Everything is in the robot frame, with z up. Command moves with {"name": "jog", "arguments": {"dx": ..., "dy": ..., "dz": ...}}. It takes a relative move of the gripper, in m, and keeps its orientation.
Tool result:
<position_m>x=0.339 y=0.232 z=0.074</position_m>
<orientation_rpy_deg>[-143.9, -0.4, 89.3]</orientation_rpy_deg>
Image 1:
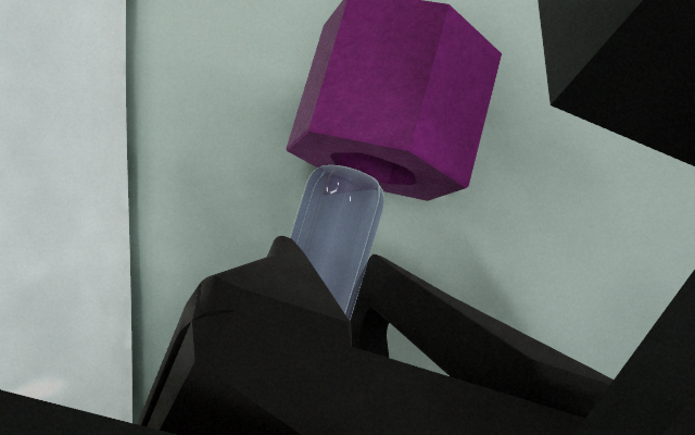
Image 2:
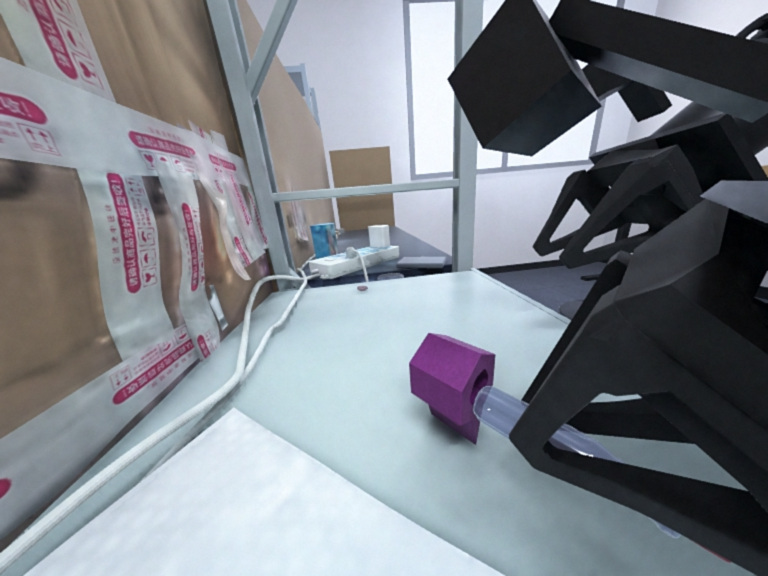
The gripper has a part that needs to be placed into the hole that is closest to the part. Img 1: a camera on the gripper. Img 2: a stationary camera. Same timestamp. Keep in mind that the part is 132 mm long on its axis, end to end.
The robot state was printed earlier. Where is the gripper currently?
x=0.339 y=0.232 z=0.074
